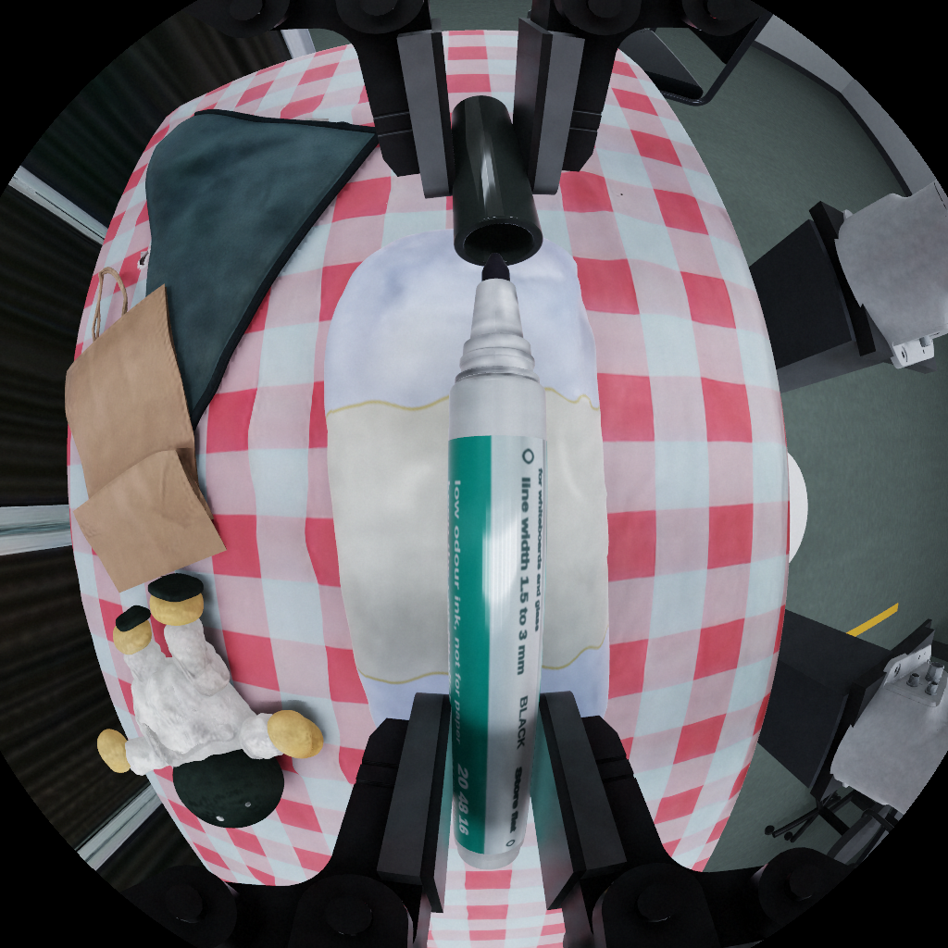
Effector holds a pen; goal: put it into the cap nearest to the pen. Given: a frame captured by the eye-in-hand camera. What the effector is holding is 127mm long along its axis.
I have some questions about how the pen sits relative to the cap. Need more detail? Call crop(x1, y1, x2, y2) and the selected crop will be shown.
crop(420, 140, 640, 360)
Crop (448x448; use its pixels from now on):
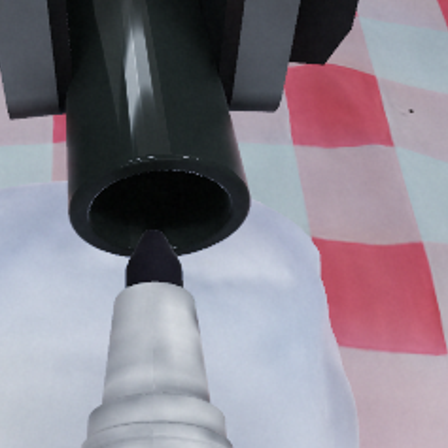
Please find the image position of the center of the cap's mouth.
(160, 213)
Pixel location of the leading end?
(153, 233)
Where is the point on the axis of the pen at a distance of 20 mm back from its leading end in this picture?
(156, 430)
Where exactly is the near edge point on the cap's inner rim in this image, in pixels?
(155, 171)
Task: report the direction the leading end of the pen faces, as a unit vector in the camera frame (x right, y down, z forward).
[0.00, -1.00, 0.04]
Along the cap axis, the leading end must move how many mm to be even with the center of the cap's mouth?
1 mm
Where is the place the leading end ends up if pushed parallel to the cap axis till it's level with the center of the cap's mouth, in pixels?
(152, 225)
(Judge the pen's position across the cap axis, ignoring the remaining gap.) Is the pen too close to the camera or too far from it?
Too far
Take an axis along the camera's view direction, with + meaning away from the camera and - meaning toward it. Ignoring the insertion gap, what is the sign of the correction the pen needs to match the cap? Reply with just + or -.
-
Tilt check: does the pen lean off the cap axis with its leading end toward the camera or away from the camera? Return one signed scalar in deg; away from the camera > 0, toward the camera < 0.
+2
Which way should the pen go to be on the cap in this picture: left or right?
right
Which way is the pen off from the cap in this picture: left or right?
left
